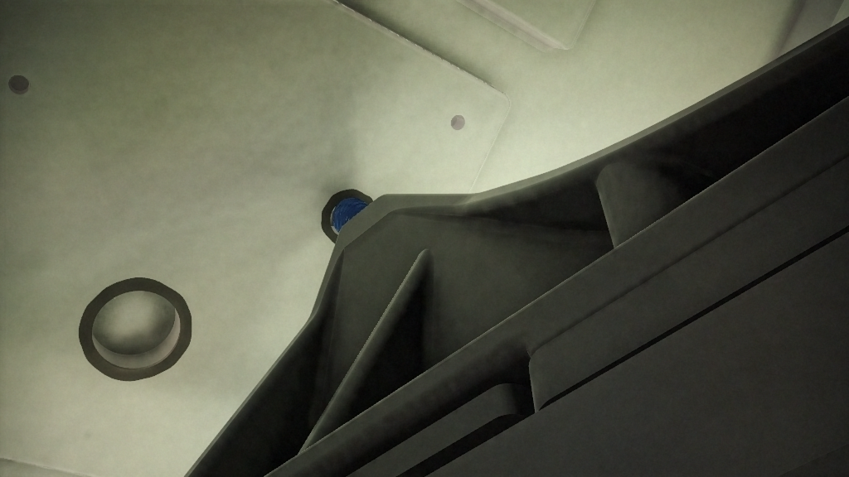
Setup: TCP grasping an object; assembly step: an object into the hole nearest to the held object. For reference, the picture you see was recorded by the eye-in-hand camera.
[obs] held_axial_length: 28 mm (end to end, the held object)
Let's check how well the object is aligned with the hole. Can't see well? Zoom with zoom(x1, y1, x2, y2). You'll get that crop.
zoom(270, 140, 390, 260)
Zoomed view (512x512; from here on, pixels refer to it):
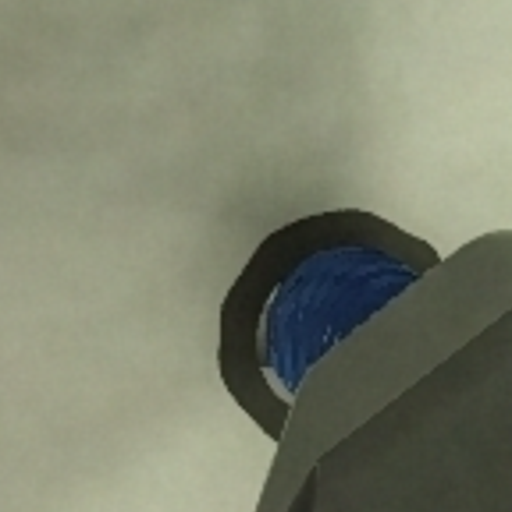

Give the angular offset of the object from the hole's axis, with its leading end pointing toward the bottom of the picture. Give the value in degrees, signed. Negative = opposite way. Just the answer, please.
1

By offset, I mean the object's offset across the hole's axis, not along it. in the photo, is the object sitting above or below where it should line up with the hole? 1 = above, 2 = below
1

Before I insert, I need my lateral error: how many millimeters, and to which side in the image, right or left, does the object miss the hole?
2 mm, left

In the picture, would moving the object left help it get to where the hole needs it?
No

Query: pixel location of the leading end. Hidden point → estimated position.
(342, 324)

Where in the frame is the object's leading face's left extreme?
(258, 333)

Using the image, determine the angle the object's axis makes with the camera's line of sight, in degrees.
23 degrees

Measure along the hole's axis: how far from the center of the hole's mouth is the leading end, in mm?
5 mm

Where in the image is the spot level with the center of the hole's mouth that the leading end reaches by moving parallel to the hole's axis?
(308, 298)

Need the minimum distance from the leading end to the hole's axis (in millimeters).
3 mm
